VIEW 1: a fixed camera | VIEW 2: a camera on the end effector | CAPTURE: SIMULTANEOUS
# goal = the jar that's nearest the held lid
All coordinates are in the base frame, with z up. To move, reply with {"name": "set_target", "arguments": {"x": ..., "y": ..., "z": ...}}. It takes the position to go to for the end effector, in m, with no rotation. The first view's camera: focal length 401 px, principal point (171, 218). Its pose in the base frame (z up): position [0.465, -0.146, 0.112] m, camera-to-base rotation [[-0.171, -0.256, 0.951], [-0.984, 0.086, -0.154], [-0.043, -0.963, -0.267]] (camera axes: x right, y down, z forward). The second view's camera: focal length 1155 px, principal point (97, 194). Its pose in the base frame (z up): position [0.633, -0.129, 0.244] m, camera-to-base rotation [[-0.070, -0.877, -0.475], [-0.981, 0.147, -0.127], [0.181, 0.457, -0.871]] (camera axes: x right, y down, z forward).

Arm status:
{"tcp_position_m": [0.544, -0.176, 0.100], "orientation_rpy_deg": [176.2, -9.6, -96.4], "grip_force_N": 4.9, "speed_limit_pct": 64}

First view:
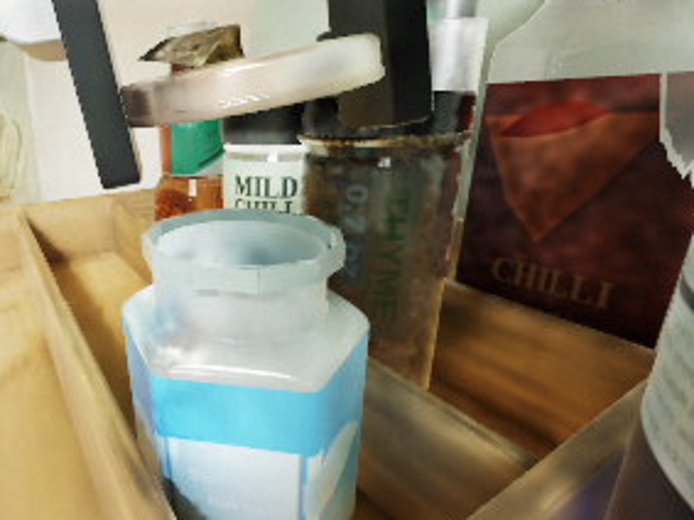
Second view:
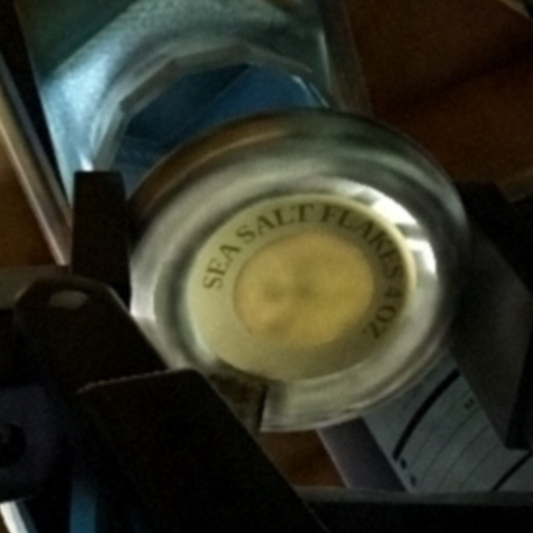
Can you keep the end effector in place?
{"name": "set_target", "arguments": {"x": 0.544, "y": -0.176, "z": 0.100}}
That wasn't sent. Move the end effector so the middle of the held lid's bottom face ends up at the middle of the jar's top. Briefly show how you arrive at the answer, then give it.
Now at [0.544, -0.176, 0.100]
Move by [0.000, 0.000, -0.027]
x: 0.544 + 0.000 = 0.544
y: -0.176 + 0.000 = -0.176
z: 0.100 - 0.027 = 0.073
Final answer: {"name": "set_target", "arguments": {"x": 0.544, "y": -0.176, "z": 0.073}}
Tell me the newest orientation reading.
[176.2, -9.6, -96.4]
